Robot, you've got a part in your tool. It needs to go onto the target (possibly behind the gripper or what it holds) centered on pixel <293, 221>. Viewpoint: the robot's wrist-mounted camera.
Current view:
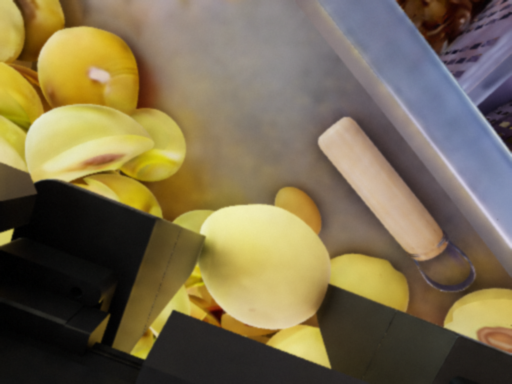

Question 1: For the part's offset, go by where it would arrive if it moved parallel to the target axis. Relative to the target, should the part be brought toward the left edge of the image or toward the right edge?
It should be brought toward the right edge.
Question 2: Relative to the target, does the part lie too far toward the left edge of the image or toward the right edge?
It lies too far toward the left edge.
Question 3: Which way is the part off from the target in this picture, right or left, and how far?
Left, 5.9 mm
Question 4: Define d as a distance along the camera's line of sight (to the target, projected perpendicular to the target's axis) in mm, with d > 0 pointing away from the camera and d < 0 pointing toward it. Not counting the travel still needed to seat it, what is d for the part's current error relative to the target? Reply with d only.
-4.0
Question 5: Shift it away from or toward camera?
Away
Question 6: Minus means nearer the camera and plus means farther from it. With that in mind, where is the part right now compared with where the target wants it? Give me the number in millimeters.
-4.0 mm
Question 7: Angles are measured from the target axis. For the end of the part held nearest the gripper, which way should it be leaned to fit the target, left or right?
left
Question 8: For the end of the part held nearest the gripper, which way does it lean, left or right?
right
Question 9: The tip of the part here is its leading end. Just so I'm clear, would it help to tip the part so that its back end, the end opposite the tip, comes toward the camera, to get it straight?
Yes
